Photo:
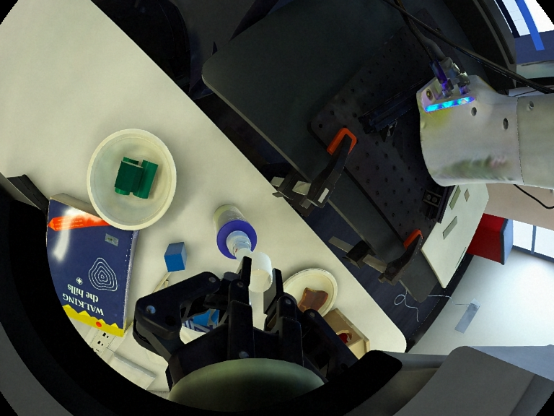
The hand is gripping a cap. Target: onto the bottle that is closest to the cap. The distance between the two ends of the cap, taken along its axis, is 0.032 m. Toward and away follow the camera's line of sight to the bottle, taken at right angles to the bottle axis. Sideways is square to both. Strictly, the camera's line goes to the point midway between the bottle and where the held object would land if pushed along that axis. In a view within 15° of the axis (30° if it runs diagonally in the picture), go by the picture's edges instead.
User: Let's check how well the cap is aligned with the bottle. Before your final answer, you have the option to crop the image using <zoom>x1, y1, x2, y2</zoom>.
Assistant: <zoom>230, 220, 330, 320</zoom>
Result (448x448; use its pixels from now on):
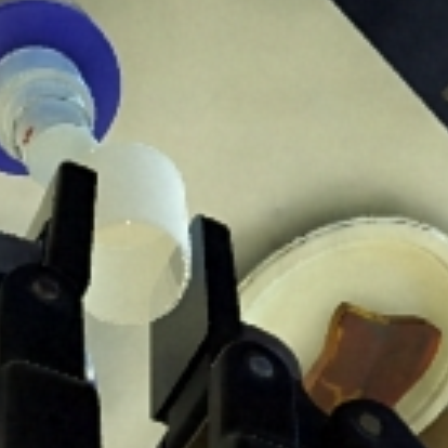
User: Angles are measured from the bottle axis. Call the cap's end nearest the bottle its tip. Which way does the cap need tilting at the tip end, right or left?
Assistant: Left
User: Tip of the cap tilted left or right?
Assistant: Right
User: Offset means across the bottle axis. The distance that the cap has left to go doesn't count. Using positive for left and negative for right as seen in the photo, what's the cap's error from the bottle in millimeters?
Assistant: -7.6 mm
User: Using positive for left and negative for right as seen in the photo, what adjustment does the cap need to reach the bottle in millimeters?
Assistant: +7.6 mm
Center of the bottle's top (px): x=63, y=159
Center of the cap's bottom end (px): x=123, y=197
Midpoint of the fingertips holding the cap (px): x=126, y=228
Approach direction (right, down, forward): [-0.30, -0.17, 0.94]
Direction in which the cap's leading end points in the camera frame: [-0.11, -0.19, 0.97]
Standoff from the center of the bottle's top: 32.7 mm
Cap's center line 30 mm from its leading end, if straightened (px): x=161, y=264
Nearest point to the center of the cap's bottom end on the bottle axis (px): x=91, y=217
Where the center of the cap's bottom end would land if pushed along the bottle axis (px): x=92, y=141
